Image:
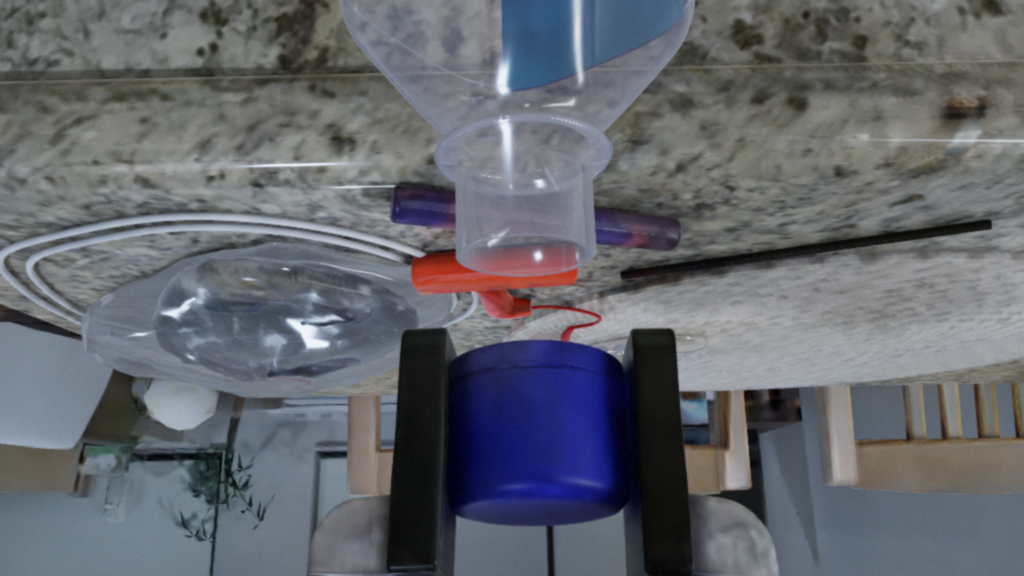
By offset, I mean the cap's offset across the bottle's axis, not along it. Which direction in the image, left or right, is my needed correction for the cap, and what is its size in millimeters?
Left, 0.9 mm
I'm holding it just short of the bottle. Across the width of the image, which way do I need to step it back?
To the left.
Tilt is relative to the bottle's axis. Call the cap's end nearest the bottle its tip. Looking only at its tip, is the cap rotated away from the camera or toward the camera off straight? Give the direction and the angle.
Away from the camera, 11°
